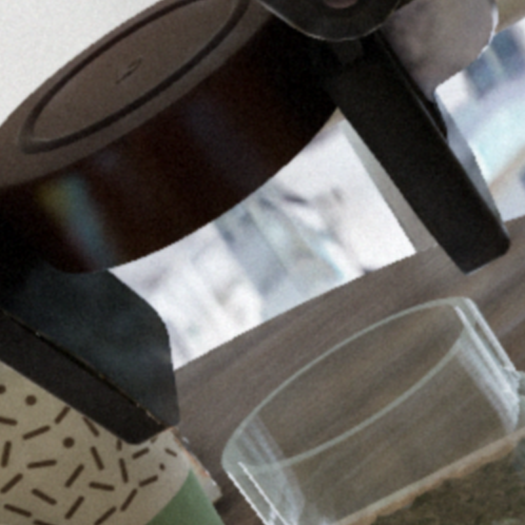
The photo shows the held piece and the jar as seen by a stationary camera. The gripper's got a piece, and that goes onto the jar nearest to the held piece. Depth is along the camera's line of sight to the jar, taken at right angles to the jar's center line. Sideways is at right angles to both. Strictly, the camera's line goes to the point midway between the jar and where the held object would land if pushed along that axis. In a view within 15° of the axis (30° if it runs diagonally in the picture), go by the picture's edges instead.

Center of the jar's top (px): (349, 380)
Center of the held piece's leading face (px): (198, 150)
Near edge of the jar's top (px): (375, 420)
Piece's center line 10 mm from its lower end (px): (145, 82)
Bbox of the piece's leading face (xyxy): [45, 43, 354, 274]
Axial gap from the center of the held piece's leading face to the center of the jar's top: 33.4 mm
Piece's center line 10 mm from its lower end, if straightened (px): (148, 76)
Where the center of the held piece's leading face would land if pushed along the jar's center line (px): (345, 370)
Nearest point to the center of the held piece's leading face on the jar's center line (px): (197, 153)
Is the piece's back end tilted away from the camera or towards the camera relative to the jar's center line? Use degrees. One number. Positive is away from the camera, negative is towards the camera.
-16
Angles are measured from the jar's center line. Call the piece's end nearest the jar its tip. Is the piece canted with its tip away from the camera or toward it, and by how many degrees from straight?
Tip away from the camera, 16°
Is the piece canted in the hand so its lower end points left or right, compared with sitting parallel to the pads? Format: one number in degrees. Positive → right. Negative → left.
-1
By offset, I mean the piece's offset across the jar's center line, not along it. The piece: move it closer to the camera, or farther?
Closer
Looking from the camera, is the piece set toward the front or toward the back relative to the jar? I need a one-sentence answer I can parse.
It is set toward the back.
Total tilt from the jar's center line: 16°
